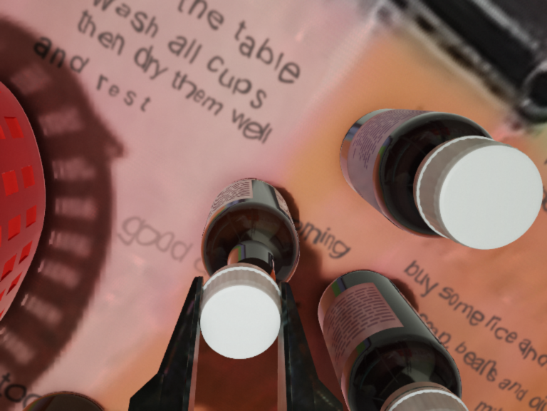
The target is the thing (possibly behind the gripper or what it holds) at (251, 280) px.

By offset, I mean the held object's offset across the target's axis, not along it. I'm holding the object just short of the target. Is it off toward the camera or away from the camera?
It's off away from the camera.

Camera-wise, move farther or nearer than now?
Nearer

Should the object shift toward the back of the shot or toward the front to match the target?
Toward the front

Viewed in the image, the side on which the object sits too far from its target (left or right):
Left
